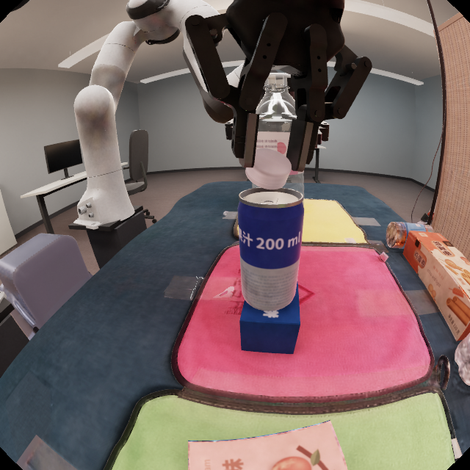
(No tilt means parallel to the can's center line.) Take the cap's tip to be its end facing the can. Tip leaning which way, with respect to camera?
Away from the camera.

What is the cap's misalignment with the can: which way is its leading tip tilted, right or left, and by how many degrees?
Left, 16 degrees

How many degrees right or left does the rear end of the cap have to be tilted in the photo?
16° left.

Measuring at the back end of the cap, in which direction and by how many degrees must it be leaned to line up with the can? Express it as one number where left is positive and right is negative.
+16°

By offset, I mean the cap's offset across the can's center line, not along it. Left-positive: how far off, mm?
3.9 mm

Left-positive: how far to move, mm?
-3.9 mm
